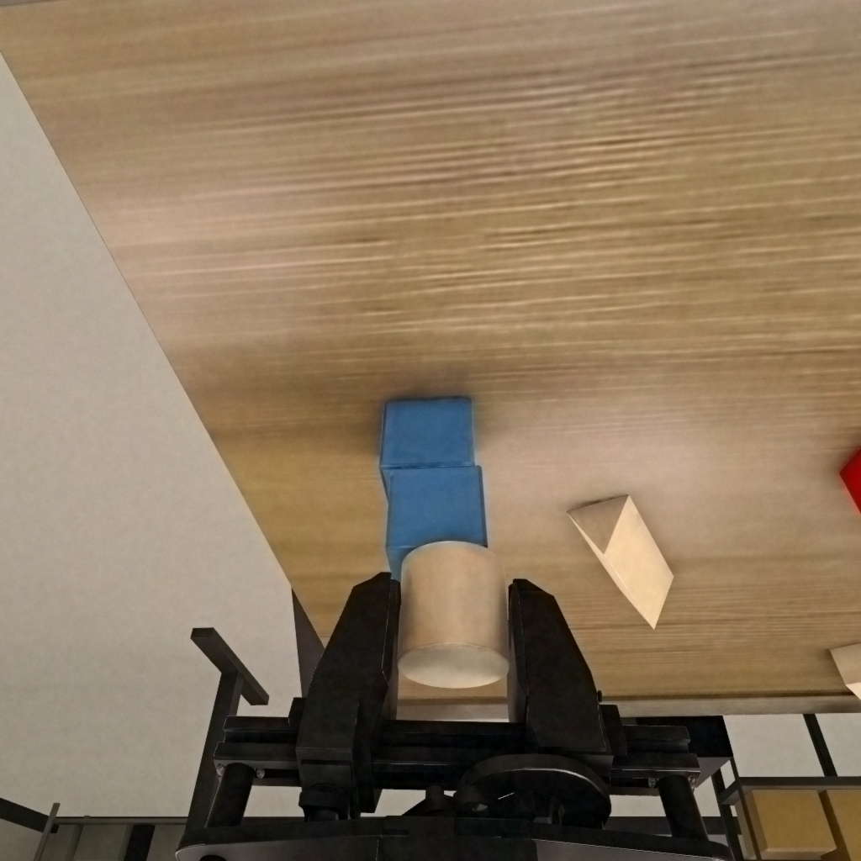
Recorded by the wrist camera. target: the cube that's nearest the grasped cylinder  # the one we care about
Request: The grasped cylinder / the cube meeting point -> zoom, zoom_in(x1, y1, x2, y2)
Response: zoom_in(310, 460, 580, 730)
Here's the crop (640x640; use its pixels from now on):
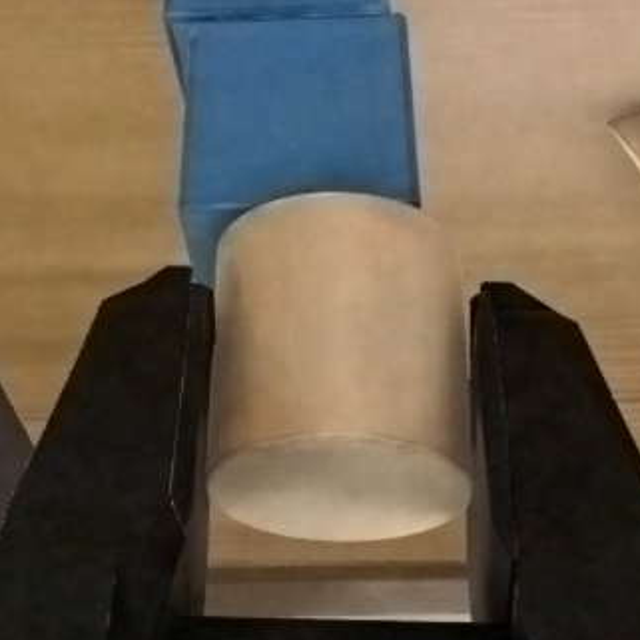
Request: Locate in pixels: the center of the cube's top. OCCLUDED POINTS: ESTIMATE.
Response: [305, 265]
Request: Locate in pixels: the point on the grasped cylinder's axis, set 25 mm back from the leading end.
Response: [338, 457]
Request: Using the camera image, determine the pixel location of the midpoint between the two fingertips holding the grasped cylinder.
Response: [338, 344]
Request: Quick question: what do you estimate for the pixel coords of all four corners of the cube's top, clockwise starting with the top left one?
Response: [173, 208], [422, 202], [423, 316], [201, 320]
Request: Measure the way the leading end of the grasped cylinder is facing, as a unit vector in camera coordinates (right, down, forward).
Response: [0.03, -0.75, 0.66]
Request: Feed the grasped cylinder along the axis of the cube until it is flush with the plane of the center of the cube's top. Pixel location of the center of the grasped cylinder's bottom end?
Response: [338, 245]
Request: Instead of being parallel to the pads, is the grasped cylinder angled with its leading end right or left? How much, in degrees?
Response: 0°
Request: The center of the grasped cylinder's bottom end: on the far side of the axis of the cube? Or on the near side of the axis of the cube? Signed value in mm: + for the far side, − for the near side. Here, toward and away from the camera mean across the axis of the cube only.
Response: -4.8
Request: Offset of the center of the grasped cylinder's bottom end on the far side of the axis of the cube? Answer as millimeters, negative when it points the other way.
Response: -4.8
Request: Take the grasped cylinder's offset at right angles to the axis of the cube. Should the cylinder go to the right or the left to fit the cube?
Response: It should go to the left.
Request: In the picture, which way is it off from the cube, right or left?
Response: right
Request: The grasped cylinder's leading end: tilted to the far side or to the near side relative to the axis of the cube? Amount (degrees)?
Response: 0°
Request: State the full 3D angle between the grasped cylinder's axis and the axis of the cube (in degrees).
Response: 1°
